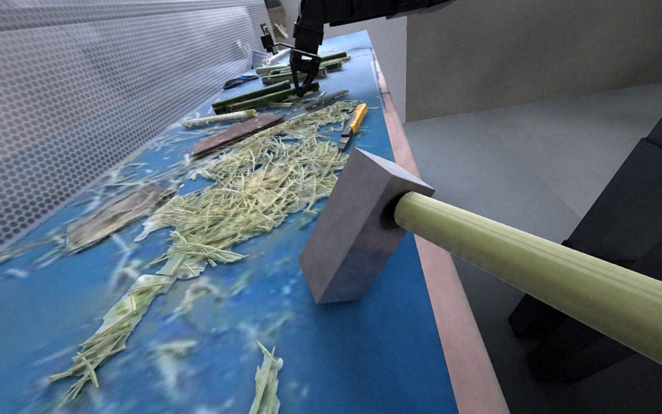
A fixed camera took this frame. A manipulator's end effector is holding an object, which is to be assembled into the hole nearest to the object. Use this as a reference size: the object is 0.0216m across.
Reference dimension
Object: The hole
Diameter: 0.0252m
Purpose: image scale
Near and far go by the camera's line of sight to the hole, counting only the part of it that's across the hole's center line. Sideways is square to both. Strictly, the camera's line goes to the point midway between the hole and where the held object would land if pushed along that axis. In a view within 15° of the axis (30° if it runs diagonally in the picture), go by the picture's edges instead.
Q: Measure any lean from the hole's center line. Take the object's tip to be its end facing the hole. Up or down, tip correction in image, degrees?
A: Up 14°
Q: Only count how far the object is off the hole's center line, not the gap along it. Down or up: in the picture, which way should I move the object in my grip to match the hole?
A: down
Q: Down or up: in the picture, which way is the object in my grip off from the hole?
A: up
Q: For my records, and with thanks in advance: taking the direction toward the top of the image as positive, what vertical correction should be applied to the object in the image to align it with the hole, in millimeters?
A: -3.9 mm
